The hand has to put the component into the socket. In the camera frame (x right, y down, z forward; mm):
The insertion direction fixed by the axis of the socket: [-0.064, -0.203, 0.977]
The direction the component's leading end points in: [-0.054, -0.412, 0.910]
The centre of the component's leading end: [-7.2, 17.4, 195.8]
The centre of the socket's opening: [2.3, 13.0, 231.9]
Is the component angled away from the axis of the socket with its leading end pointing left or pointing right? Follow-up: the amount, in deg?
0°

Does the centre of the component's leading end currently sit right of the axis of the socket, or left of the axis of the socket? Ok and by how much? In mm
Left, 11.8 mm

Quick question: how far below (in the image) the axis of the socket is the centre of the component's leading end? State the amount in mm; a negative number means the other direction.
-3.0

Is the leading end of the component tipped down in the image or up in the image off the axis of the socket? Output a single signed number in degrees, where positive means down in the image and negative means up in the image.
-13
